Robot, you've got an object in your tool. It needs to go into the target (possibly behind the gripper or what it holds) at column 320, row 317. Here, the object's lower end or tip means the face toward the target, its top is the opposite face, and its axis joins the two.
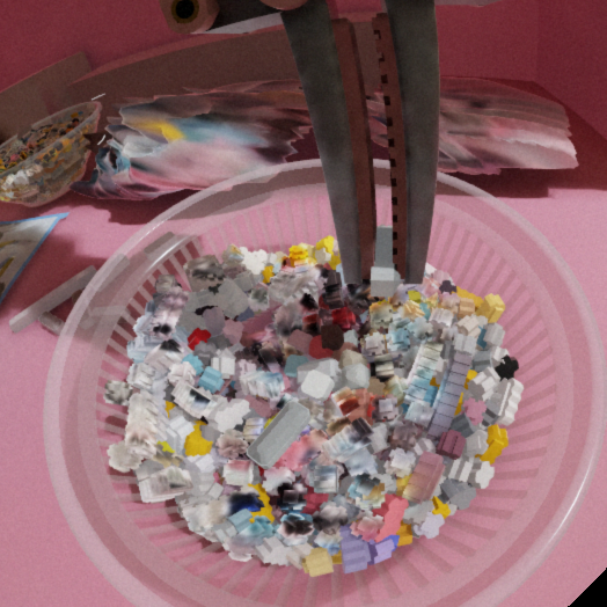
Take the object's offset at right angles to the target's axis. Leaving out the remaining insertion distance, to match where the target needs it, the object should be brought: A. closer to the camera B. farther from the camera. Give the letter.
A
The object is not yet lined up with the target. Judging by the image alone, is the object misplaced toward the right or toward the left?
Toward the right
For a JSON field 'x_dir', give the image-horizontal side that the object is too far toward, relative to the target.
right
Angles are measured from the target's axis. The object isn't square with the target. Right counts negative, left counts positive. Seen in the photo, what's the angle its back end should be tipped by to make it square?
-4°
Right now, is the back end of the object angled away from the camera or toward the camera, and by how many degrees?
Away from the camera, 6 degrees
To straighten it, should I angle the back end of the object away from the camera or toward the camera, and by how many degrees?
Toward the camera, 6 degrees
